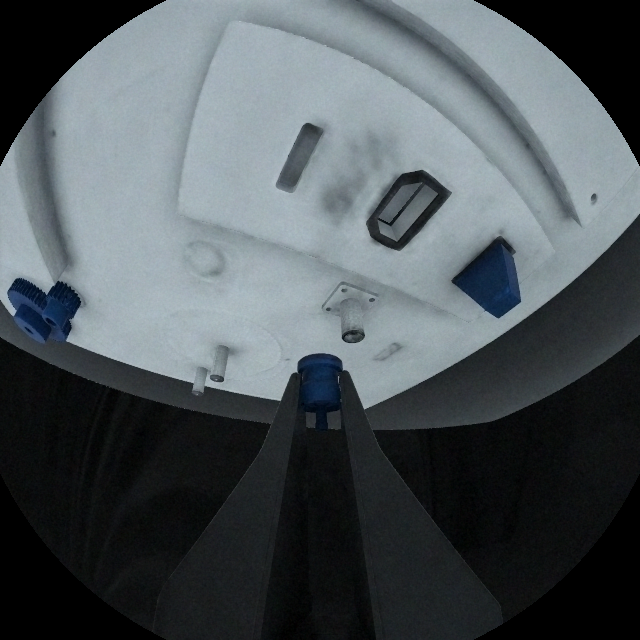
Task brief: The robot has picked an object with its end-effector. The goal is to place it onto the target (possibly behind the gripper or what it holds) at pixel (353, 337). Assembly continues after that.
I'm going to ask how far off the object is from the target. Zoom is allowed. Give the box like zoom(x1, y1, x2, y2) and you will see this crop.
zoom(250, 260, 430, 440)
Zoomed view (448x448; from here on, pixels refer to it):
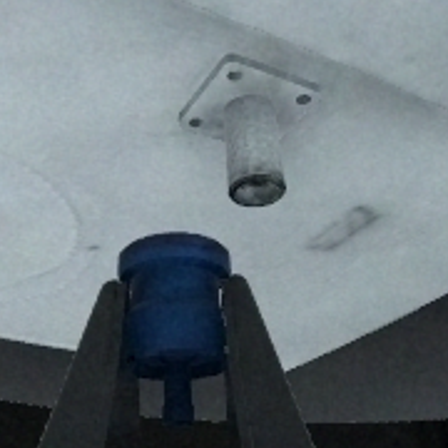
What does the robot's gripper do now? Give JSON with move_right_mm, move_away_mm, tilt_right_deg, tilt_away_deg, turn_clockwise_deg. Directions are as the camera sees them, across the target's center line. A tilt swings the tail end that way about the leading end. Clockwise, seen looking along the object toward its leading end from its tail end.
{"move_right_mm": 11.7, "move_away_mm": 3.6, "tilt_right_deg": -1, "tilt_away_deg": 0, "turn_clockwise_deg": 0}
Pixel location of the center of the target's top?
[257, 193]
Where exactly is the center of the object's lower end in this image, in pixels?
[174, 256]
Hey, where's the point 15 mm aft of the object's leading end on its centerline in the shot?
[177, 368]
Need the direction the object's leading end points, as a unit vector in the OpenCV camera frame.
[-0.02, -0.81, 0.59]
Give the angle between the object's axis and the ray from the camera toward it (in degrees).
64
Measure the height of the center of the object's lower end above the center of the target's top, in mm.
11
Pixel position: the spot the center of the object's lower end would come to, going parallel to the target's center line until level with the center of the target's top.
[173, 184]
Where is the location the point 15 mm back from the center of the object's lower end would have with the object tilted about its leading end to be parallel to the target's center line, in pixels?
[174, 369]
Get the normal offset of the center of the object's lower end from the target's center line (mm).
12
